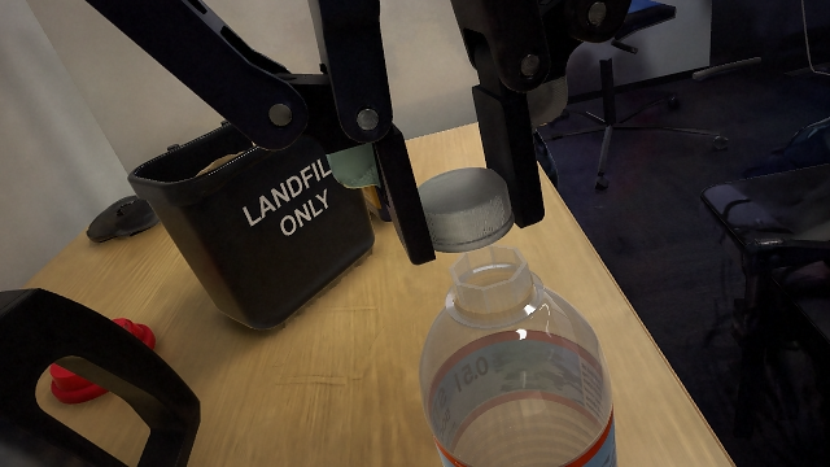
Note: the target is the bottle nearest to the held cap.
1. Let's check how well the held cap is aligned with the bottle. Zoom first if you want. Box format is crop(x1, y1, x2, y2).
crop(410, 160, 580, 330)
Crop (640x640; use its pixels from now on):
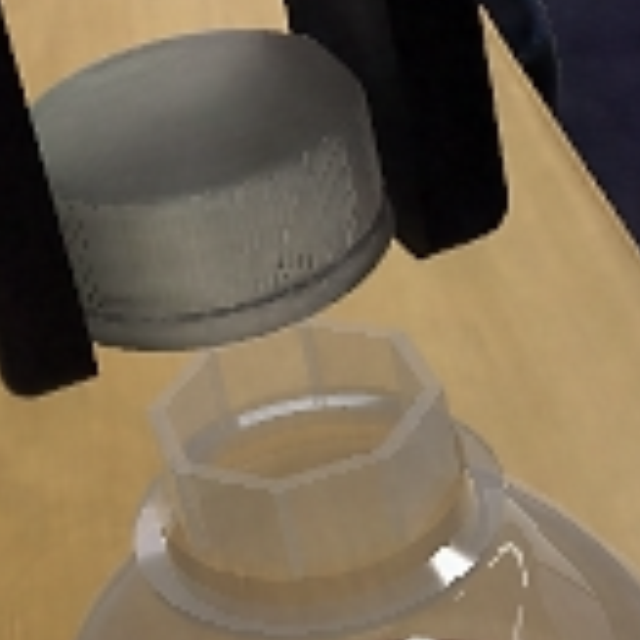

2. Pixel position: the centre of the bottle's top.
(291,398)

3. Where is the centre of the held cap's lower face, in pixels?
(209,245)

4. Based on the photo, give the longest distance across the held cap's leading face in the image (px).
372 px

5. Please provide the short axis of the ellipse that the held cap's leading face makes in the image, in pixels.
190 px

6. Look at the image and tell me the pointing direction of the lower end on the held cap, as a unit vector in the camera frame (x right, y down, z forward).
[0.24, 0.83, 0.50]

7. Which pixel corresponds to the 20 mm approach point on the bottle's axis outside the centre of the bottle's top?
(244,180)

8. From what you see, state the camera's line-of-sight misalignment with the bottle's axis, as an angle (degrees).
55.4 deg

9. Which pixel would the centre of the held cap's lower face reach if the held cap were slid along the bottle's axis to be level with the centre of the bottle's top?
(239,375)

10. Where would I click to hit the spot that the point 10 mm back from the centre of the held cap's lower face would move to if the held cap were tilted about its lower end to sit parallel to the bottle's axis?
(183,134)

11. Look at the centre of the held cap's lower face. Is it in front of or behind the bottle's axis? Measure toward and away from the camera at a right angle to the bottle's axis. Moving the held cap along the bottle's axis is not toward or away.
behind
